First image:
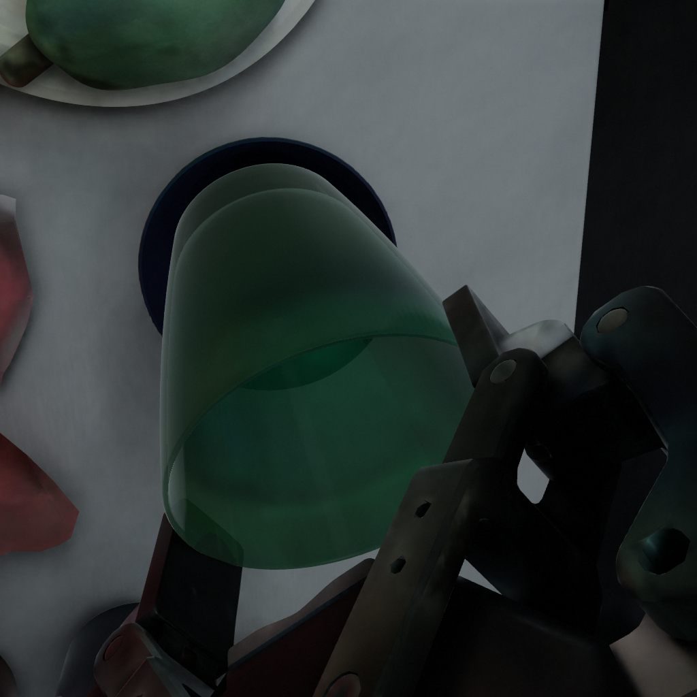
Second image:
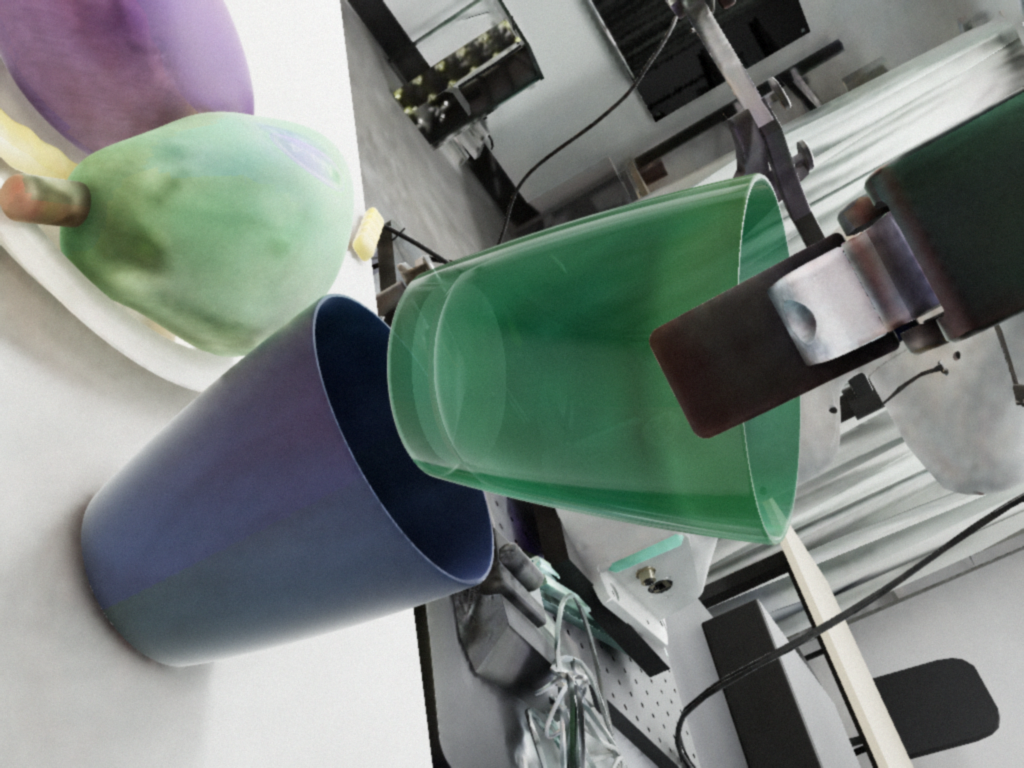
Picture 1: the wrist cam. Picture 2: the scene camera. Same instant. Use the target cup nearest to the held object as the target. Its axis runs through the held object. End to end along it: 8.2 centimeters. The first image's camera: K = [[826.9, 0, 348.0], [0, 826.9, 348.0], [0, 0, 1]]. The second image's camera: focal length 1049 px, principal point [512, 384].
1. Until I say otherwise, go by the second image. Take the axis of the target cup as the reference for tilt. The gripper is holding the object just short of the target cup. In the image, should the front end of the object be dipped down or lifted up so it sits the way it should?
down
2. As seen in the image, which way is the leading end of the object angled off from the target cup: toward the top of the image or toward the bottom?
top
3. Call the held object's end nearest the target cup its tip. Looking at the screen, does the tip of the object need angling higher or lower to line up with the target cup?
Lower
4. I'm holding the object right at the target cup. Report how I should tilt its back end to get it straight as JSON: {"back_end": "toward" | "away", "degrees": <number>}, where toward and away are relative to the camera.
{"back_end": "away", "degrees": 12}
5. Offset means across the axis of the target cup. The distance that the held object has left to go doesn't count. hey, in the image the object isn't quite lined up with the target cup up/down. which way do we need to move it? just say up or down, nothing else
down
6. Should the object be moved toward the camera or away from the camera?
toward the camera
